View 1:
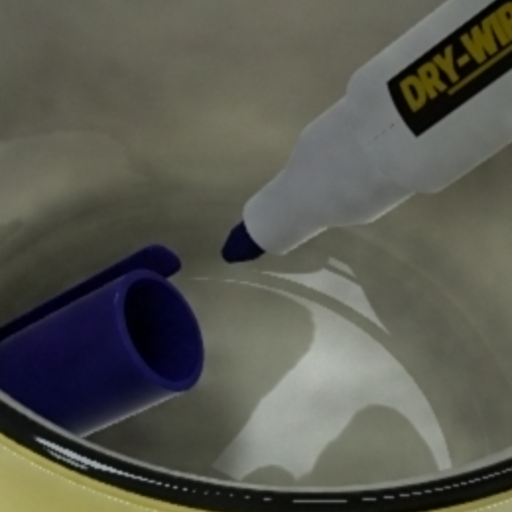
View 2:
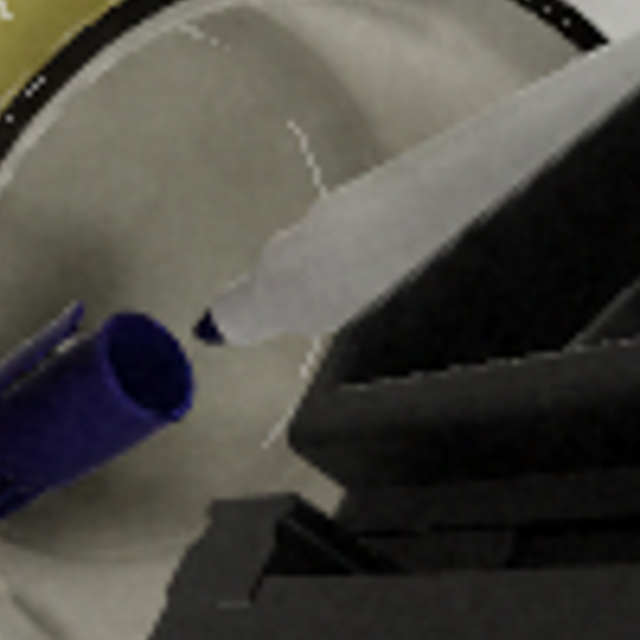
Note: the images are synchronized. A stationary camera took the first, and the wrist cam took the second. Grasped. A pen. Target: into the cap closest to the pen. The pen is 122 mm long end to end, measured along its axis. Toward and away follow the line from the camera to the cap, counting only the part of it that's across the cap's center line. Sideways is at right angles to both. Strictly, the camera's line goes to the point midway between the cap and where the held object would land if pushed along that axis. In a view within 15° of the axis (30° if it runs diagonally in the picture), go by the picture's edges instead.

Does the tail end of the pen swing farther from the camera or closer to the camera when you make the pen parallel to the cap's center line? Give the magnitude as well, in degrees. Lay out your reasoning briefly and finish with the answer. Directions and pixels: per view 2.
If it were straight, the pen would be seen about 51° from end-on
It's seen about 42° from end-on
Its tail end leans 51 - 42 = 9° closer to the camera, so its leading end points farther from the camera
=> Farther, 9°

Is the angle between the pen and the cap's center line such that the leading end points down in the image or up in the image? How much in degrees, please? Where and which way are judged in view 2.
Up, 5°

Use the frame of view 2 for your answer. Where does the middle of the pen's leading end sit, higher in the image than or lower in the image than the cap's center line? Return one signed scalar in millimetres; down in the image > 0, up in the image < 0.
+0.3

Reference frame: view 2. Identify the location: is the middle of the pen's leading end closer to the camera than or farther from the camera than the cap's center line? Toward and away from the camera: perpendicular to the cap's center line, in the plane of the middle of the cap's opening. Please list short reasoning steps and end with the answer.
View 2: leading end at (197, 335), cap at (148, 365)
View 1: leading end at (225, 257), cap at (162, 329)
Let g be the gap along the axis, d the offset away from view 2's camera, and s the offset downward in view 2
s ≈ 0.3 mm
In view 2 it looks 6.9 mm out along the axis: 0.75 g + 0.66 d = 6.9
In view 1 it looks -4.2 mm across the axis (down is positive): 0.97 d + 0.26 s = -4.2
Solving: g = 13.1 mm, d = -4.4 mm
=> Closer
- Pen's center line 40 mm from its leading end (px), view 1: (483, 69)
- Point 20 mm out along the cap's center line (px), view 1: (295, 264)
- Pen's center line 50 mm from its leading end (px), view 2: (494, 189)
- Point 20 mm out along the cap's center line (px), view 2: (253, 295)
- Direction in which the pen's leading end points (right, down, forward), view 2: [-0.69, 0.44, 0.58]
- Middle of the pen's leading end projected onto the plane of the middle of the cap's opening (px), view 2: (130, 380)
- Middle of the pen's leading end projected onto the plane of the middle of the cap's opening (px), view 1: (140, 300)
